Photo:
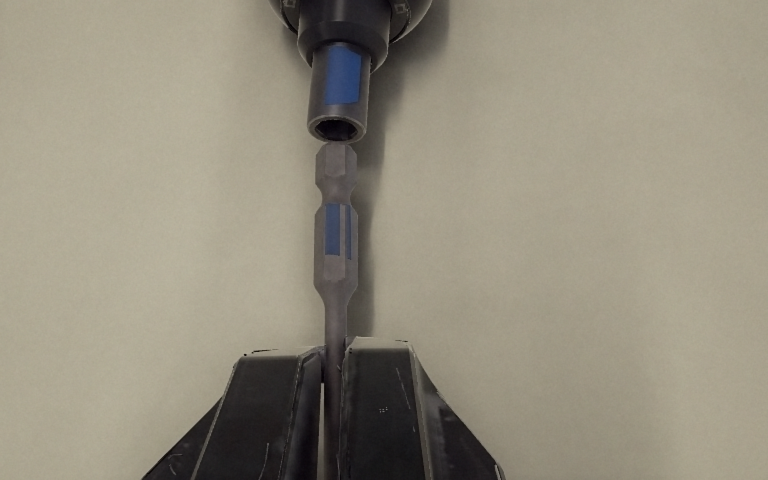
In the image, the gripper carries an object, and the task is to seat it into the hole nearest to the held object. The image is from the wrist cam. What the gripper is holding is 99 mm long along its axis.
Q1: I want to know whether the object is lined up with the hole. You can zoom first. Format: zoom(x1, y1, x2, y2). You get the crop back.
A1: zoom(270, 120, 500, 350)
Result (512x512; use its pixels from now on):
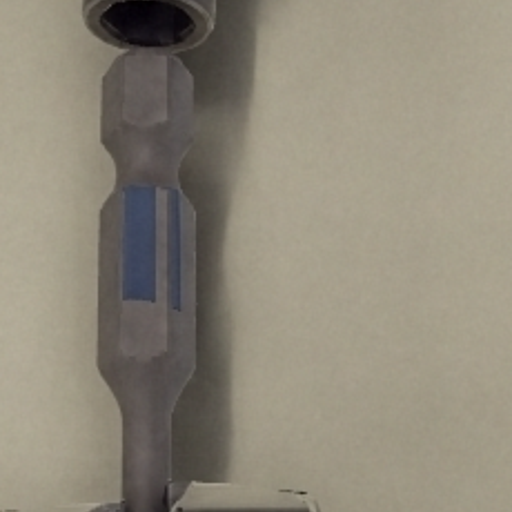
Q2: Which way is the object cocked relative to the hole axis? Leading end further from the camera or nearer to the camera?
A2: further
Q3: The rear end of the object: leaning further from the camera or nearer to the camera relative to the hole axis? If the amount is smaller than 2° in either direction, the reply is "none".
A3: nearer
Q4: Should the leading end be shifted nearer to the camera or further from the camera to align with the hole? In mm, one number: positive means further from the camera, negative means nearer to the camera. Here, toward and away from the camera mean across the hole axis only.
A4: -2
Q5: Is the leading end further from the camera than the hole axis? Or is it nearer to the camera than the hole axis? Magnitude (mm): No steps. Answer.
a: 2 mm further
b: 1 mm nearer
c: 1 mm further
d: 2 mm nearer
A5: a
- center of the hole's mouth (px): (148, 23)
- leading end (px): (147, 66)
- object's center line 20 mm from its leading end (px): (146, 300)
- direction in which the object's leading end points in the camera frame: [-0.03, -0.91, 0.42]
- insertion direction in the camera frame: [0.05, -0.94, 0.35]
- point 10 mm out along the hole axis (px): (138, 140)
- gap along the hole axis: 3 mm
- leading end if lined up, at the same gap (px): (145, 55)
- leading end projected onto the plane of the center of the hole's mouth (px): (149, 35)
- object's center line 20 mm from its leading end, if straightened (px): (128, 307)
